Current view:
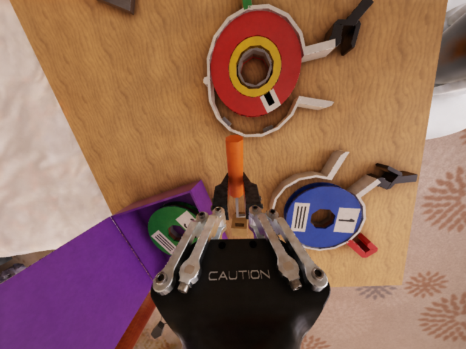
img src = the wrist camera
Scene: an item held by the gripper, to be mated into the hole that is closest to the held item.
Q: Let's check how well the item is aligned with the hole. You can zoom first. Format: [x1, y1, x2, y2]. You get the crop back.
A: [200, 160, 300, 260]
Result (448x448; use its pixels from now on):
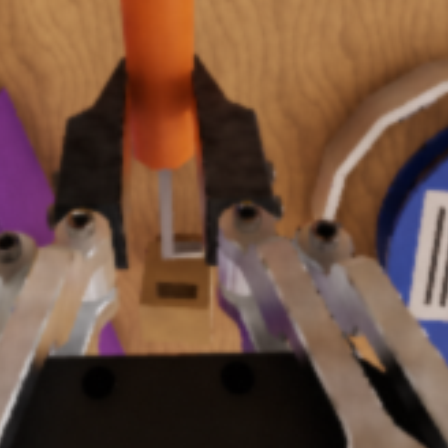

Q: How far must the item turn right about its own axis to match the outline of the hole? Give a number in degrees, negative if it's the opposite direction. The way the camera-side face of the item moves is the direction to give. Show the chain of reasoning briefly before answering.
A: Across its leading end, its midline runs from (161, 253) to (203, 251)
Matched to the hole, that would run from (161, 250) to (203, 253)
So it's rolled about 8° right
So: -8

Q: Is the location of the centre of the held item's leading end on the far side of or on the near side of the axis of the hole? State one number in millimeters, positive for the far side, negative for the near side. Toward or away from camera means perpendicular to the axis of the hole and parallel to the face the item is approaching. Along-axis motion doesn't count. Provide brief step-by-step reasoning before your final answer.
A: Leading end at (182, 252), hole at (176, 290)
Gap along the axis ≈ 25.7 mm
Pushed straight in, it lands at (184, 297)
Its miss has a component of 7.3 px to the near side
Scale that way ≈ 2.42 px/mm
Offset = 7.3 / 2.42 = 3.0 mm
So: -3.0

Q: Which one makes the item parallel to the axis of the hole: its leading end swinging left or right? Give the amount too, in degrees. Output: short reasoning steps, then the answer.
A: Leading end at (182, 252)
50 mm back along its center line: (180, 147)
If it were straight, that would be at (178, 142)
The difference has a component of 2.1 px right
At about 3.48 px/mm, that's 2.1 / 3.48 = 0.6 mm
Its back end leans asin(0.6 / 50) = 1° that way, so its leading end points left
So: Right, 1°

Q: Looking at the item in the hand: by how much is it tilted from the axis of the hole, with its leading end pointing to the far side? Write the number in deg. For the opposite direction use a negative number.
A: 2

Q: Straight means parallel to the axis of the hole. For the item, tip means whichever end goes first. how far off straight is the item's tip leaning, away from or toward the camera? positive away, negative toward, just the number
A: +2°

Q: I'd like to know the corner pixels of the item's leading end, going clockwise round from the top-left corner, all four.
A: (161, 247), (202, 244), (204, 257), (161, 259)

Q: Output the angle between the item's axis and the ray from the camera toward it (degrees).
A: 35°

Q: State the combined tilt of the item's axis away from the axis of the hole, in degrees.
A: 2°
